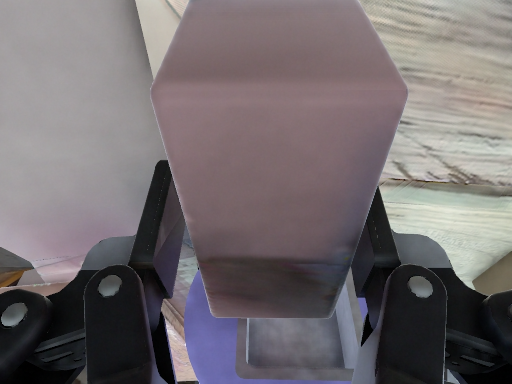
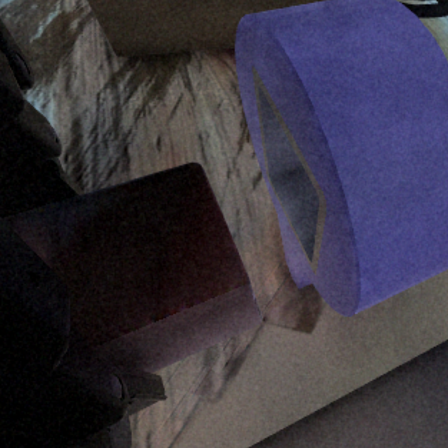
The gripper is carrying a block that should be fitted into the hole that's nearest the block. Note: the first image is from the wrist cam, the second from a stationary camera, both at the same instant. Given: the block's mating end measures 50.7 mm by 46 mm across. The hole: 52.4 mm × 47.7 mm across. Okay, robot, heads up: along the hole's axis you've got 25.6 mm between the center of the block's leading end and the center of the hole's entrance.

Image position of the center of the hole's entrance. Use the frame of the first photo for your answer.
(298, 306)

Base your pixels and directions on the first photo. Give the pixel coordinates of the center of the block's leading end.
(270, 261)

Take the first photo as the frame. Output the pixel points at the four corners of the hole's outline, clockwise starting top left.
(248, 257), (341, 258), (362, 368), (245, 367)

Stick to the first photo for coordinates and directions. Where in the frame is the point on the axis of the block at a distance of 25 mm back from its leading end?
(271, 226)

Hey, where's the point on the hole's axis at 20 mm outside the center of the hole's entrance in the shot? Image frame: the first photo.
(303, 285)

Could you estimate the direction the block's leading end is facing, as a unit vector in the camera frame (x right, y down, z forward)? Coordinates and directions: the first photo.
[0.01, 0.68, 0.73]

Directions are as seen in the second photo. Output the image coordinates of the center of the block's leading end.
(236, 250)

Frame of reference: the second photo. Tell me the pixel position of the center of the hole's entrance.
(288, 184)

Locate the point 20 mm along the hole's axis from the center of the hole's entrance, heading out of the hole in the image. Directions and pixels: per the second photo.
(235, 202)

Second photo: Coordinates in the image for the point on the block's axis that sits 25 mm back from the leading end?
(163, 277)

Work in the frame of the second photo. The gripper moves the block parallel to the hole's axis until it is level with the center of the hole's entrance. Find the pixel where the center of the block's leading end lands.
(302, 224)

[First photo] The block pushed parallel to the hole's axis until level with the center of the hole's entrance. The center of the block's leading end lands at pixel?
(268, 290)

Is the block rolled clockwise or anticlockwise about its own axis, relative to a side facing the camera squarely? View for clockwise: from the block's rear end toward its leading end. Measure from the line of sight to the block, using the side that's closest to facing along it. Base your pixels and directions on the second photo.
anticlockwise

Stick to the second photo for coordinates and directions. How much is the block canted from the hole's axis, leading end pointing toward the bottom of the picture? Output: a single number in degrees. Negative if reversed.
0

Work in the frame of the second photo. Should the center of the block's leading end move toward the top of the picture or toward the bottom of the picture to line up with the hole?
up
